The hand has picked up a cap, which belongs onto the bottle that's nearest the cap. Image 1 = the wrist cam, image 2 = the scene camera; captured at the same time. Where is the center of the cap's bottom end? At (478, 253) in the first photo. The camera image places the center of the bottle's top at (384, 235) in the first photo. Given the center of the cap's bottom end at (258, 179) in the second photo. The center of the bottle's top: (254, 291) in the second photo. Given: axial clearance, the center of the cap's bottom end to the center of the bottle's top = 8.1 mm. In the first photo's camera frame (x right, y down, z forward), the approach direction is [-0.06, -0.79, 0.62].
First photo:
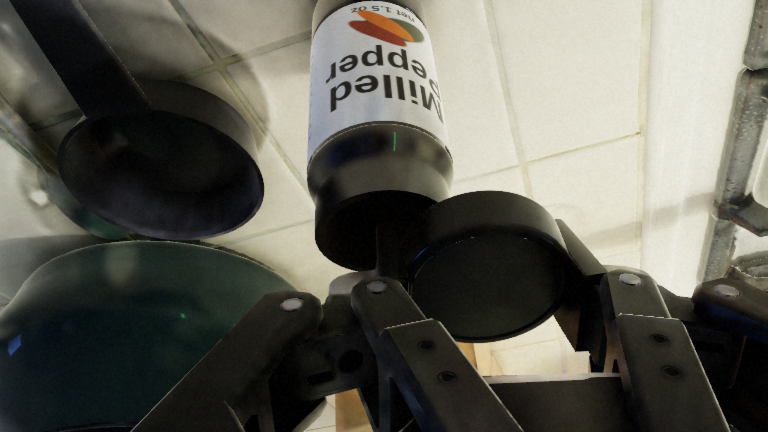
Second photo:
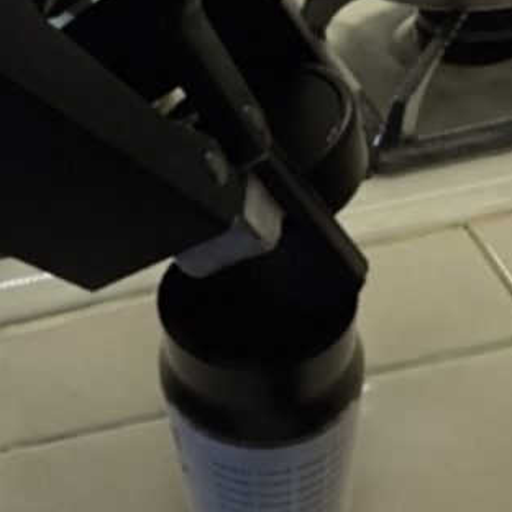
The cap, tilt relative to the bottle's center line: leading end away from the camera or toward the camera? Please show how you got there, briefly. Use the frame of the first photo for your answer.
Leading end at (478, 253)
10 mm back along its center line: (484, 280)
If it were straight, that would be at (484, 285)
The difference has a component of 4.1 px toward the camera
At about 1.96 px/mm, that's 4.1 / 1.96 = 2.1 mm
Its tail end leans asin(2.1 / 10) = 12° that way, so its leading end points away from the camera
Final answer: away
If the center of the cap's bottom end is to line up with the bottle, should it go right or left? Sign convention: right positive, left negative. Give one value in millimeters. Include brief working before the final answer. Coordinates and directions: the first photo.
Leading end at (478, 253), bottle at (384, 235)
Gap along the axis ≈ 8.1 mm
Pushed straight on, it lands at (473, 230)
Its miss has a component of 88.7 px right
Scale that way ≈ 3.55 px/mm
Offset = 88.7 / 3.55 = 25.0 mm
Final answer: -25.0
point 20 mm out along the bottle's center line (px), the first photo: (389, 297)
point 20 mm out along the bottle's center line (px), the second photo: (250, 216)
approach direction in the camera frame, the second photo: [0.19, 0.66, 0.73]
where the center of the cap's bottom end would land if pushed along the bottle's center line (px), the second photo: (259, 207)
